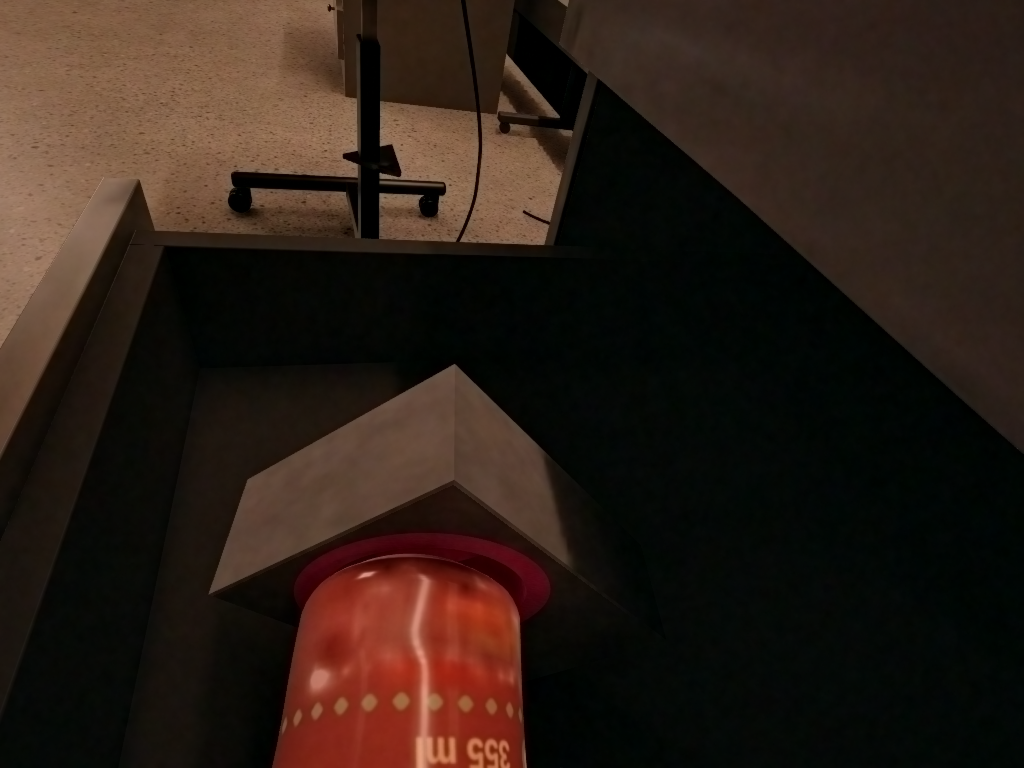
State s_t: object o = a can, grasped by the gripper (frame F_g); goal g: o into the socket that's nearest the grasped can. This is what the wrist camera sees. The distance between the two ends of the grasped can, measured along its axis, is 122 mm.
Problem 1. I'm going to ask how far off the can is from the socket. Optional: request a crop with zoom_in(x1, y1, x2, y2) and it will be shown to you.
zoom_in(150, 278, 640, 768)
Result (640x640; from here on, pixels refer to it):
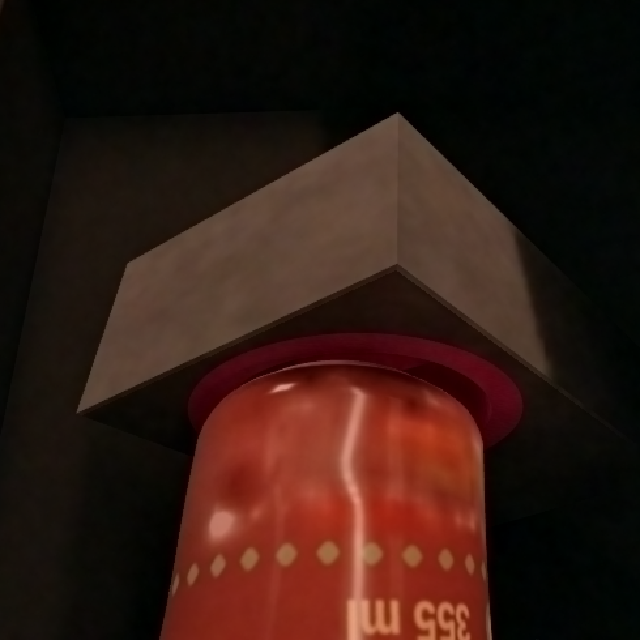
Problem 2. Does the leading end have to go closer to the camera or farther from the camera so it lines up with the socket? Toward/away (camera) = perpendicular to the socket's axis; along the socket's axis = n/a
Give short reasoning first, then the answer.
Leading end at [347, 407], socket at [361, 417]
Gap along the axis ≈ 0.1 mm
Pushed straight in, it lands at [347, 407]
Its miss has a component of 10.3 px closer to the camera
Scale that way ≈ 1.78 px/mm
Offset = 10.3 / 1.78 = 5.8 mm
So: Farther
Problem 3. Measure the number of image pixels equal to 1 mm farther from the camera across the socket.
1.7
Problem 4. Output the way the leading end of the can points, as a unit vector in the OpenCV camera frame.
[-0.07, -0.70, 0.71]
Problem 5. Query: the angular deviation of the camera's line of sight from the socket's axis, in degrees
66 degrees
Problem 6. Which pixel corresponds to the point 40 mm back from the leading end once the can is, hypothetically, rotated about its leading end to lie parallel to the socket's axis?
[337, 595]
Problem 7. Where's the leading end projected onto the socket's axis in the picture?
[361, 417]
